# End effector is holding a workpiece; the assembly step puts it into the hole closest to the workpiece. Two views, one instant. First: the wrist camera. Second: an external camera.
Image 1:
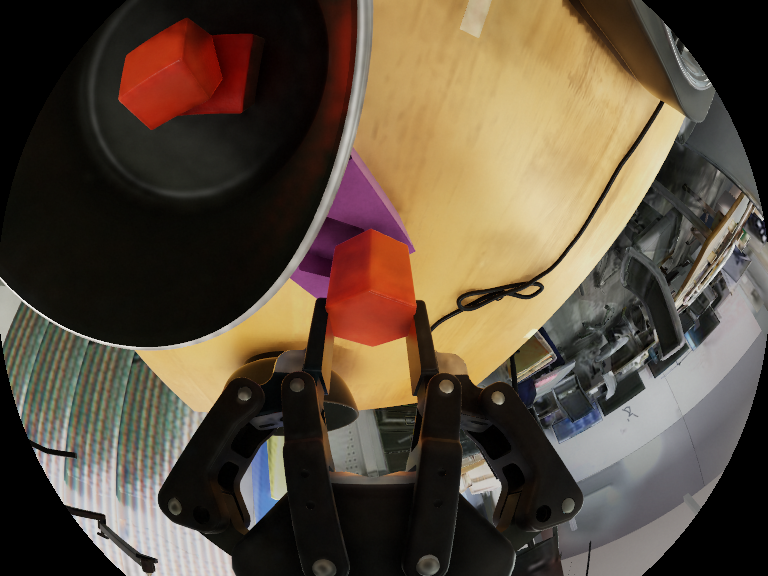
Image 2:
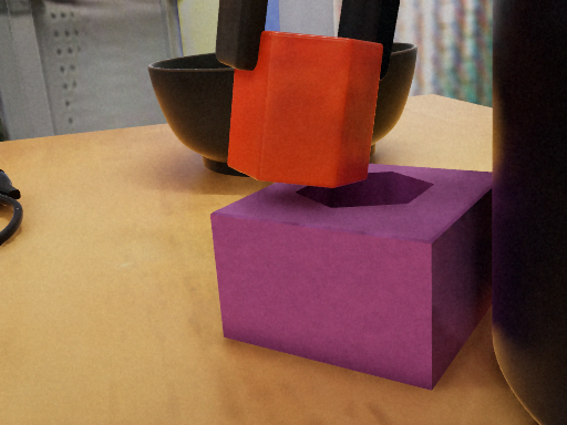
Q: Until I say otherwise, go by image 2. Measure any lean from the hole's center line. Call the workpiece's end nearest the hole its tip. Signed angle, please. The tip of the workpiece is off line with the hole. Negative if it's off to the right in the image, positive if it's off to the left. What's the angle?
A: 9°
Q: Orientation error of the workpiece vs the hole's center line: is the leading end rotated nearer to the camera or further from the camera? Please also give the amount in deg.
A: 5 deg nearer
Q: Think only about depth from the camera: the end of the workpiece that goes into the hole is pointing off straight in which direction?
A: Toward the camera
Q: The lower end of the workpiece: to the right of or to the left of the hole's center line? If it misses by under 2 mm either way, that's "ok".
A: left
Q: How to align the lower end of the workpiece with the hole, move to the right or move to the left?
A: right
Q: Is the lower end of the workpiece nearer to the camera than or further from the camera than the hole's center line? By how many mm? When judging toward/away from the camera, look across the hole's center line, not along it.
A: 7 mm nearer
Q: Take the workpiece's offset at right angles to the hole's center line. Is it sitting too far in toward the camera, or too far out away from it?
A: Too far in toward the camera
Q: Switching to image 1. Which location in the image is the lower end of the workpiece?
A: (371, 260)
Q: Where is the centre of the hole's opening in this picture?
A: (330, 250)
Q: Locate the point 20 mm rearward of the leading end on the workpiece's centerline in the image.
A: (371, 288)
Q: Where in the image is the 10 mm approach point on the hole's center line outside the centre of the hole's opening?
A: (331, 263)
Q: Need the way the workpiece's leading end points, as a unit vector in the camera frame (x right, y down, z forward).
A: [-0.03, -0.74, 0.67]
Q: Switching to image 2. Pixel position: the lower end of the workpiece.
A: (296, 173)
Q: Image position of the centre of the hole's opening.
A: (364, 188)
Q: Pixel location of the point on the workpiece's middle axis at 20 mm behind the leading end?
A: (303, 106)
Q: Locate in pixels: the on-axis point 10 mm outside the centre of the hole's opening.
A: (363, 156)
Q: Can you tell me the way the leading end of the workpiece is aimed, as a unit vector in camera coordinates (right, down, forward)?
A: [-0.09, 0.97, 0.23]
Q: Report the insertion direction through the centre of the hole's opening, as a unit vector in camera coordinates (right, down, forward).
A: [0.07, 0.95, 0.30]
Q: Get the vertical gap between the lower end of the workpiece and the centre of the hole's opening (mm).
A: 8
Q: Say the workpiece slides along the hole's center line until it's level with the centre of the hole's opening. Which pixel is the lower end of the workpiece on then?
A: (298, 198)
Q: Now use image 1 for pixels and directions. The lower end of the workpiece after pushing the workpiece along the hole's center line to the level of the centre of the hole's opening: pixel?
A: (369, 251)
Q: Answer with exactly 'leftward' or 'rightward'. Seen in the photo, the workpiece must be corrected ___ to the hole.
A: leftward
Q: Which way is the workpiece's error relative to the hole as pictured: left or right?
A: Right
